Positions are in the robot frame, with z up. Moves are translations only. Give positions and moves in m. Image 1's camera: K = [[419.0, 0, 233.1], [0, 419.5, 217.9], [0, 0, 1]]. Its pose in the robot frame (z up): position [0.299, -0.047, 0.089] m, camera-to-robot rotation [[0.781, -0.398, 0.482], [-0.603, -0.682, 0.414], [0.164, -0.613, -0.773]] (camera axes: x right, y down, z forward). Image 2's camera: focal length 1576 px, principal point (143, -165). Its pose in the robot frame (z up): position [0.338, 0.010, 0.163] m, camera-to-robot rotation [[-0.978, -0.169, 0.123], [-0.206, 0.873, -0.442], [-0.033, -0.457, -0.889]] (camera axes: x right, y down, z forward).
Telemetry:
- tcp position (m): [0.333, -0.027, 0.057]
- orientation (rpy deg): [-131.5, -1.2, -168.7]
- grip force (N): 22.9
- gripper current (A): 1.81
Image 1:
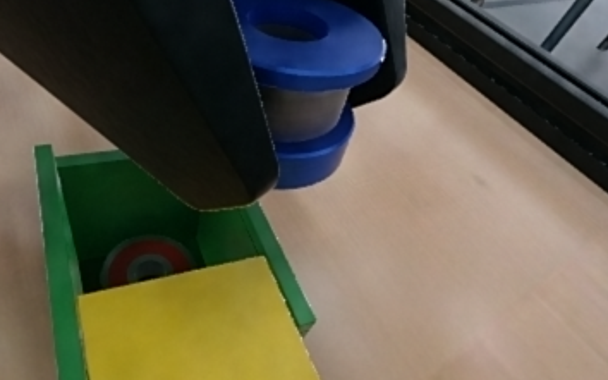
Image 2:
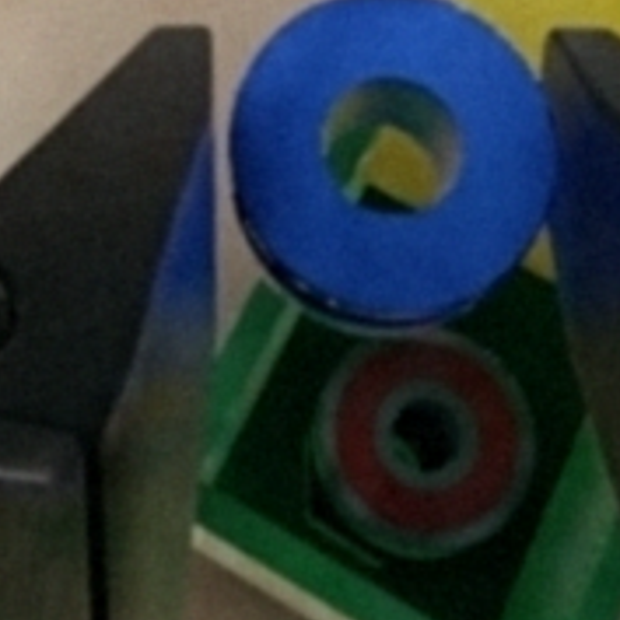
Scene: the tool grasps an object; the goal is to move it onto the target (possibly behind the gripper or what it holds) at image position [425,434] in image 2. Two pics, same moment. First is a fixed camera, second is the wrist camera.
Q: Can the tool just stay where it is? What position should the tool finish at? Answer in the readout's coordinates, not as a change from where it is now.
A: [0.333, -0.027, 0.057]

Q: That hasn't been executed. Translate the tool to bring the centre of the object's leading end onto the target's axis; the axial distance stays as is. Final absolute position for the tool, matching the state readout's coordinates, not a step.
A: [0.323, -0.017, 0.057]
